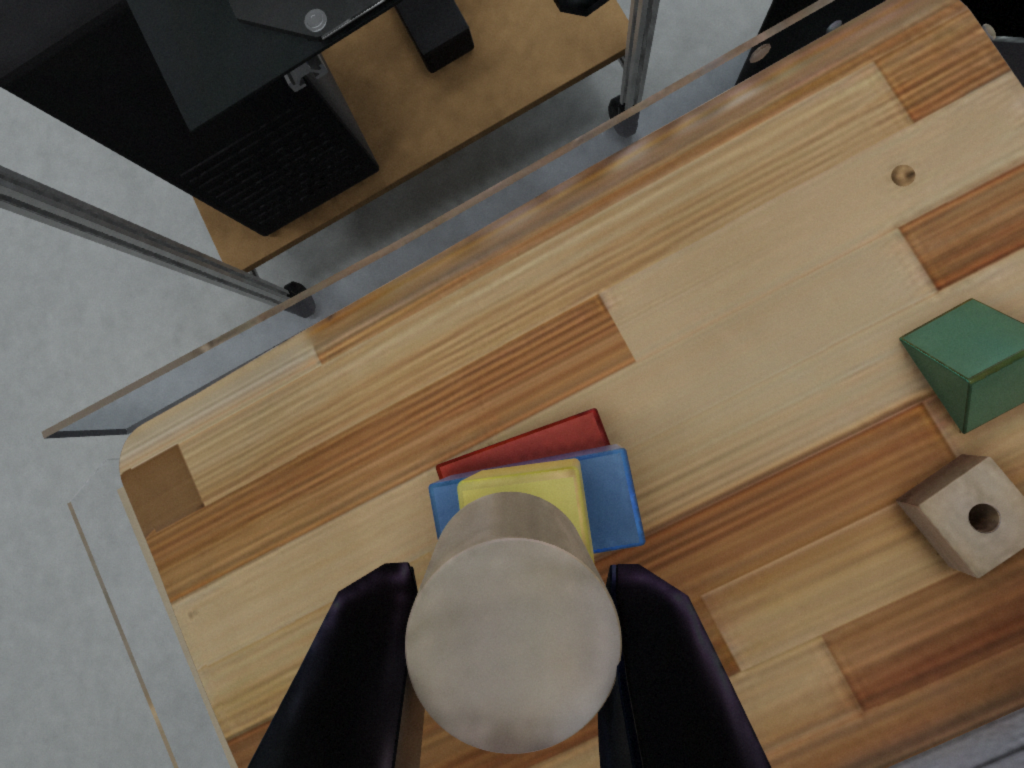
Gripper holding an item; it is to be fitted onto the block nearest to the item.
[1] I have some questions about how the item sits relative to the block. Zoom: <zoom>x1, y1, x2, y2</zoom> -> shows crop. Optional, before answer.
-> <zoom>370, 390, 700, 720</zoom>
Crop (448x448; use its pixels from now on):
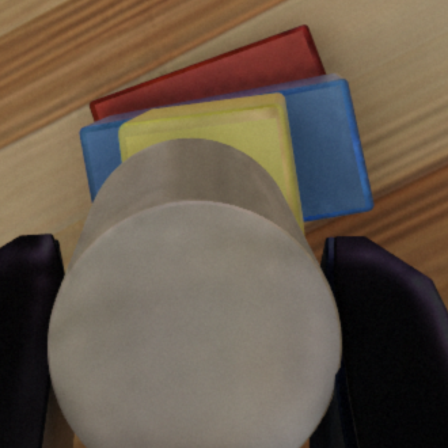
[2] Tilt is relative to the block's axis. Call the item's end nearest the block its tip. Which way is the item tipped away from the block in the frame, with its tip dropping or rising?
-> rising
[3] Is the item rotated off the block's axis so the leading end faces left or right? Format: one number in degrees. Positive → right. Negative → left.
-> -9
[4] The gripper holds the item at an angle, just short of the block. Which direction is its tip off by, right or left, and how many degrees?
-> Left, 9 degrees
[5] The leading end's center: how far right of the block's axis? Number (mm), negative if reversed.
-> 0.6
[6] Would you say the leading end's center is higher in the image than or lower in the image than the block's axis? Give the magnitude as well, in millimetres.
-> higher, 0.4 mm
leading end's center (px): (189, 241)
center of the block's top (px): (209, 197)
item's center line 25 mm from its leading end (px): (194, 325)
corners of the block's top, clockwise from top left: (115, 126), (283, 104), (307, 271), (136, 289)
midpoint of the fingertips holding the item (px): (191, 280)
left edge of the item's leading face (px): (85, 242)
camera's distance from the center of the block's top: 13.4 cm
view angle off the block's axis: 13°
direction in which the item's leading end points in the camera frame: [-0.02, -0.01, 1.00]
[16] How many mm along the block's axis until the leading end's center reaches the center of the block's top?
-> Hard to tell from nearly end-on: probably 21 to 35 mm. A look from the side would settle it.
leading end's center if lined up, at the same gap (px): (185, 243)
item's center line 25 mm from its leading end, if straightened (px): (156, 307)
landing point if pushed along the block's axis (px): (212, 195)
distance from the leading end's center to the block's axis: 0.7 mm
